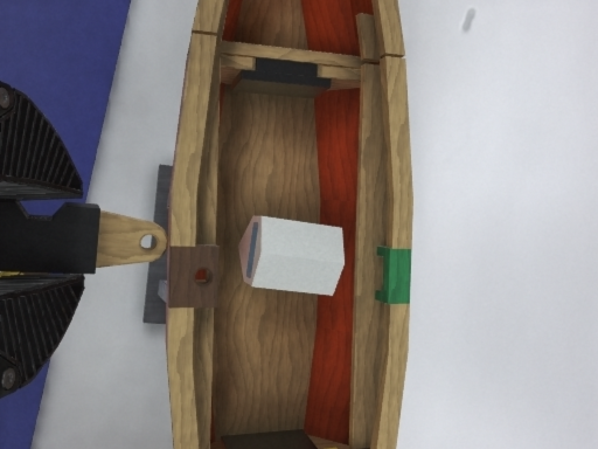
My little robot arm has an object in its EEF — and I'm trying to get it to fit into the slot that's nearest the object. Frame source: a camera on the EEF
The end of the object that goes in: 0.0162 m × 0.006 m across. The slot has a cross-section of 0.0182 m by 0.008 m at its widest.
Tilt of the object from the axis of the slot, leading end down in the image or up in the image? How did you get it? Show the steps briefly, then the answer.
Leading end at (167, 242)
50 mm back along its center line: (10, 234)
If it were straight, that would be at (13, 223)
The difference has a component of 11.4 px down in the image
At about 3.08 px/mm, that's 11.4 / 3.08 = 3.7 mm
Its rear end leans asin(3.7 / 50) = 4° that way, so its leading end points up in the image
Answer: up
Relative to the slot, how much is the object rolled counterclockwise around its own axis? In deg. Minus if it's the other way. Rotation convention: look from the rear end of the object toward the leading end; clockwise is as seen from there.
-9
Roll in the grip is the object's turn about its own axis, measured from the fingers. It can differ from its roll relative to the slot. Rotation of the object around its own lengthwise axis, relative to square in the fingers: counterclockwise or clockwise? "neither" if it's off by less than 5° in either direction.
clockwise
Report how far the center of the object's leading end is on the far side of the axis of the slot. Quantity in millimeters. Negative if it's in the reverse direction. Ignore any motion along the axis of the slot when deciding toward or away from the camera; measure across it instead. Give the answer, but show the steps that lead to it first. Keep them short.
Leading end at (167, 242), slot at (252, 249)
Gap along the axis ≈ 34.8 mm
Pushed straight in, it lands at (261, 254)
Its miss has a component of 9.8 px toward the camera
Scale that way ≈ 0.58 px/mm
Offset = 9.8 / 0.58 = 16.9 mm
Answer: -16.9
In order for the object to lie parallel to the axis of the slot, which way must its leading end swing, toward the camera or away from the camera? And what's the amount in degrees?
toward, 7°
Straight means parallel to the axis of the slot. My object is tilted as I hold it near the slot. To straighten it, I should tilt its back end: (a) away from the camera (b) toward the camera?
a
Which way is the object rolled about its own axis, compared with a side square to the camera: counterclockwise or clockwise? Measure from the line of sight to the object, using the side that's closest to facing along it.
clockwise
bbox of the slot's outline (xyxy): [247, 227, 257, 273]
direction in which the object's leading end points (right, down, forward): [0.91, 0.06, 0.40]
